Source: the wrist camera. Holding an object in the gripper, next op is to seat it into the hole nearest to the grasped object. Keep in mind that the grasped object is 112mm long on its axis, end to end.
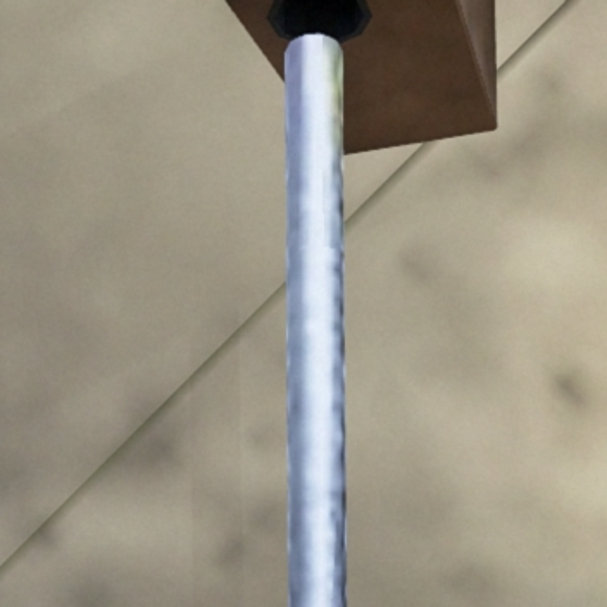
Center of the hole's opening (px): [319, 17]
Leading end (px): [313, 47]
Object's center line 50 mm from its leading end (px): [317, 513]
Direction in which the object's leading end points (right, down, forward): [-0.01, -1.00, 0.04]
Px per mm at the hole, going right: 9.5
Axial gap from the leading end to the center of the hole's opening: 2 mm
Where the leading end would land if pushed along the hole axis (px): [313, 25]
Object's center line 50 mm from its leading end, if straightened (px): [315, 512]

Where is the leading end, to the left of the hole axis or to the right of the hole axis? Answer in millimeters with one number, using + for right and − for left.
-1

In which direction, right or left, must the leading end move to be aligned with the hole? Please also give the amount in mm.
Right, 1 mm

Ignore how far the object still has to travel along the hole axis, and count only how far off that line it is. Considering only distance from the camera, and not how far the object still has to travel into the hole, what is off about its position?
It is too far from the camera

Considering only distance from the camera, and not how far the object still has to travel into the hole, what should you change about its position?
Move it closer to the camera

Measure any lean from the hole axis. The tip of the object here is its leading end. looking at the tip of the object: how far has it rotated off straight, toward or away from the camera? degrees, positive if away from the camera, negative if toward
-2°

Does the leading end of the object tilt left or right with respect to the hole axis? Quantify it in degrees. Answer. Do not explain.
0°

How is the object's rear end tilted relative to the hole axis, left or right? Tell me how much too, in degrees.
0°
